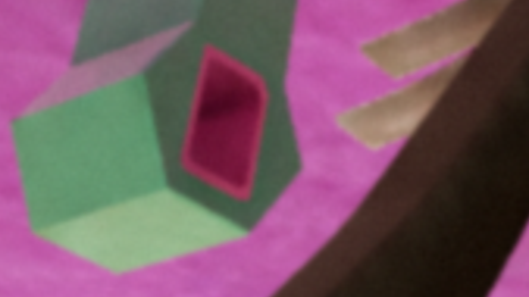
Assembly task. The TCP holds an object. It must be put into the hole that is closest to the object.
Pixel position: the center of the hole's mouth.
(226, 123)
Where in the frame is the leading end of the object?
(363, 98)
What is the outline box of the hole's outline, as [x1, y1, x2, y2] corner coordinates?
[187, 54, 263, 192]
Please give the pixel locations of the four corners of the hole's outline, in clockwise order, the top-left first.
(208, 54), (263, 88), (244, 192), (187, 159)
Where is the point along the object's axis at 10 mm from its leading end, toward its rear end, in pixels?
(444, 58)
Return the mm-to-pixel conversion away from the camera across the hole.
7.3
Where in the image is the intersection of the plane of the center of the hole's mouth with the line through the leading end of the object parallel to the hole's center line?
(210, 149)
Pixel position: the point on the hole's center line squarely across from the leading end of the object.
(377, 71)
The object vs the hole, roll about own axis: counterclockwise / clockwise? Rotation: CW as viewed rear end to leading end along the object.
Clockwise
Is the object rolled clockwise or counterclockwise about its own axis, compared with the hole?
Clockwise
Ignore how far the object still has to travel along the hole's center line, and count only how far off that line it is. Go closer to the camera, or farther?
Farther.
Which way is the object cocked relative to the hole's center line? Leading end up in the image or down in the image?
Down
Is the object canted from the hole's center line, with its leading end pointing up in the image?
No
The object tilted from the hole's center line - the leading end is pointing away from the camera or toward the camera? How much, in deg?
Away, 1°
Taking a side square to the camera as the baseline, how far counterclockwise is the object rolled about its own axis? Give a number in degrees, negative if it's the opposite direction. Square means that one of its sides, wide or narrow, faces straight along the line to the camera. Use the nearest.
36
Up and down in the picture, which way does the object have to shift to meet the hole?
Up
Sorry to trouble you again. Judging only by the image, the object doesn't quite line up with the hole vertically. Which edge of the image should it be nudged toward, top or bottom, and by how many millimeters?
Top, 1.9 mm
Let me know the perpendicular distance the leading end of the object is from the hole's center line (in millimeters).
3.7 mm
